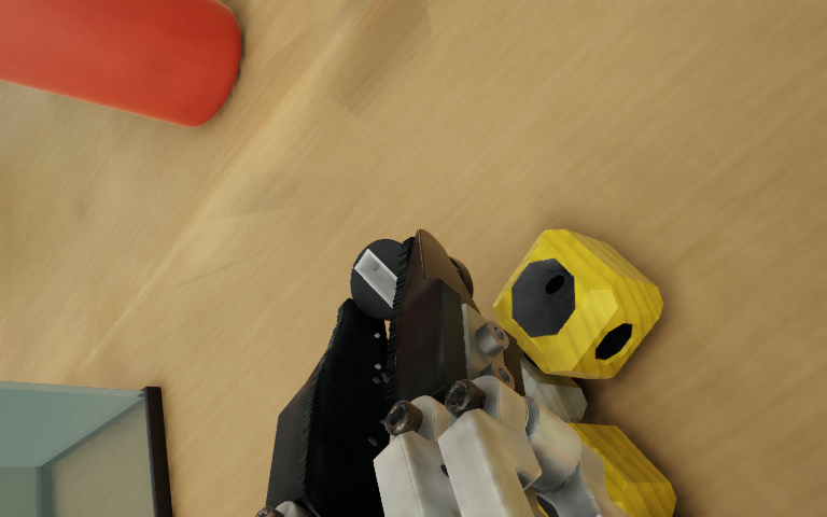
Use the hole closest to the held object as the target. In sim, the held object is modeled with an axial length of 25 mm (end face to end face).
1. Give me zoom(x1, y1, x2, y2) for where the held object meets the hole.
zoom(290, 130, 620, 460)
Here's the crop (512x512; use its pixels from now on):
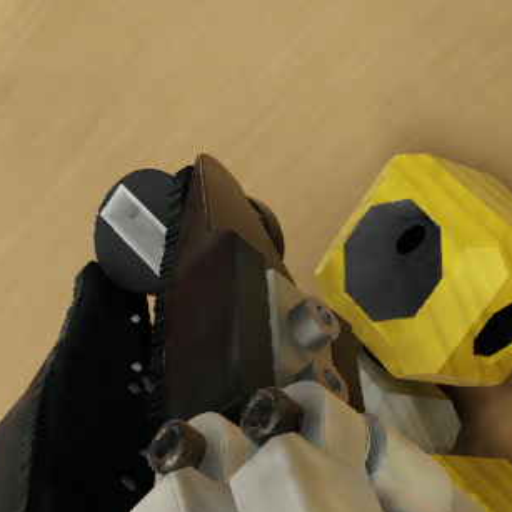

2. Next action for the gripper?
Swing the held object's back end 10° away from the camera, pivoting on its leading end. Shift the held object 0.38 cm up in the image and 1.61 cm toward the camera. Then push it straight in.
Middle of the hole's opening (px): (390, 259)
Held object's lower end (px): (241, 252)
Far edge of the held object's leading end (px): (198, 242)
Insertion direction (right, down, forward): [0.69, 0.17, 0.70]
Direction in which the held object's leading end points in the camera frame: [0.57, 0.15, 0.81]
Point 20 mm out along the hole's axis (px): (305, 239)
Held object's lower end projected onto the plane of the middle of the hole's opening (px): (304, 265)
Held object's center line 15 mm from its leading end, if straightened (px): (171, 237)
